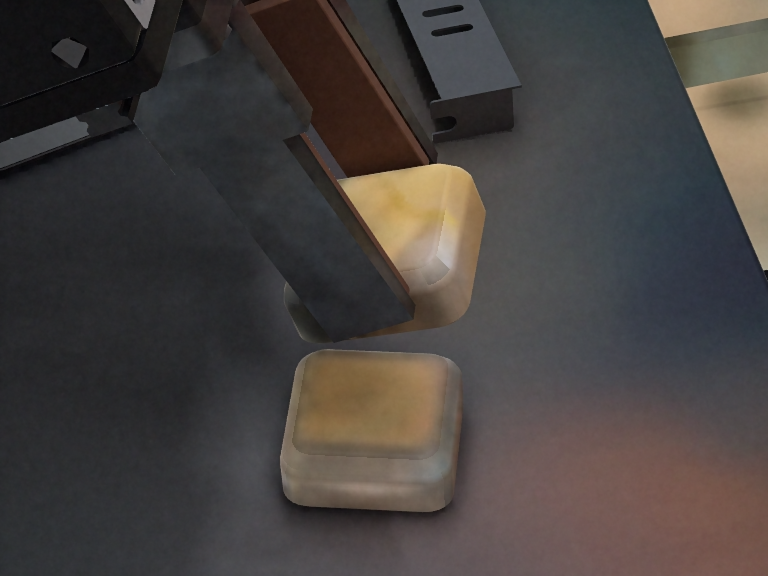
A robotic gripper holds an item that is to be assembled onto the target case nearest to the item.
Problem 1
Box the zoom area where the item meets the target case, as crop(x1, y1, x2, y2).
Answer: crop(140, 106, 610, 576)
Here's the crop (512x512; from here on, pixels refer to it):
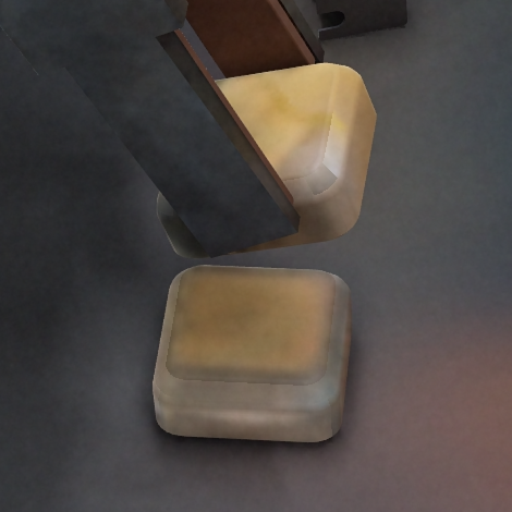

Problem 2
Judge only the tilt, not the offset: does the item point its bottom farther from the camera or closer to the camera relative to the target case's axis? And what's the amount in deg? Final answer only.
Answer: 3 degrees closer

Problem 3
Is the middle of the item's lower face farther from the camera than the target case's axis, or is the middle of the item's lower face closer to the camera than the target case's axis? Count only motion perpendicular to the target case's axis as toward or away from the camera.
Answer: Closer

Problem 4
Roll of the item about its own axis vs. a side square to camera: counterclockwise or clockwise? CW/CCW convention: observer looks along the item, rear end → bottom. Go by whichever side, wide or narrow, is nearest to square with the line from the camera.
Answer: Clockwise

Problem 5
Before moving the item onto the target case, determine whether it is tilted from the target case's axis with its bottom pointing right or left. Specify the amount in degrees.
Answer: 16 degrees right

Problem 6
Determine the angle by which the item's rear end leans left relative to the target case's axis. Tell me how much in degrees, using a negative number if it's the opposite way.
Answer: 16

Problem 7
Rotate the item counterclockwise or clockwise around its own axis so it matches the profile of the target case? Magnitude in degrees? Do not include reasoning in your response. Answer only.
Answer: 2 degrees counterclockwise

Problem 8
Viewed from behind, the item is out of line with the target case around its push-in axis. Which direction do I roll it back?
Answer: Counterclockwise

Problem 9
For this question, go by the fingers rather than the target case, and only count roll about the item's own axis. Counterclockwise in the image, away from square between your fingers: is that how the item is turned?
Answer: No

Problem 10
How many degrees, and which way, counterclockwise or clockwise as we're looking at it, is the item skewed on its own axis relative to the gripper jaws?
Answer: 2 degrees clockwise

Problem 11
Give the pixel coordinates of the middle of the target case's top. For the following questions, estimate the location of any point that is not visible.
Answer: (251, 322)

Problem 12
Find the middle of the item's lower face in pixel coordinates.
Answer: (277, 183)

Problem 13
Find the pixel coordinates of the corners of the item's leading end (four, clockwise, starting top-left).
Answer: (201, 131), (381, 103), (358, 239), (170, 265)

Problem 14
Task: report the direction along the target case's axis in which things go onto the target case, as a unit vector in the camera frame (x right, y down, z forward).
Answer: [0.05, 0.72, 0.69]

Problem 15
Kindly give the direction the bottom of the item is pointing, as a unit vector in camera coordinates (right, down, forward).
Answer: [0.32, 0.70, 0.63]

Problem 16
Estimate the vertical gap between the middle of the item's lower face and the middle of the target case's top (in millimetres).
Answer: 35

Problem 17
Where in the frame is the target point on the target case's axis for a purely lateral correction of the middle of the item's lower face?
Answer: (240, 182)

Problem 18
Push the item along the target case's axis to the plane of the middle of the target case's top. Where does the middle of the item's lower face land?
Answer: (286, 323)
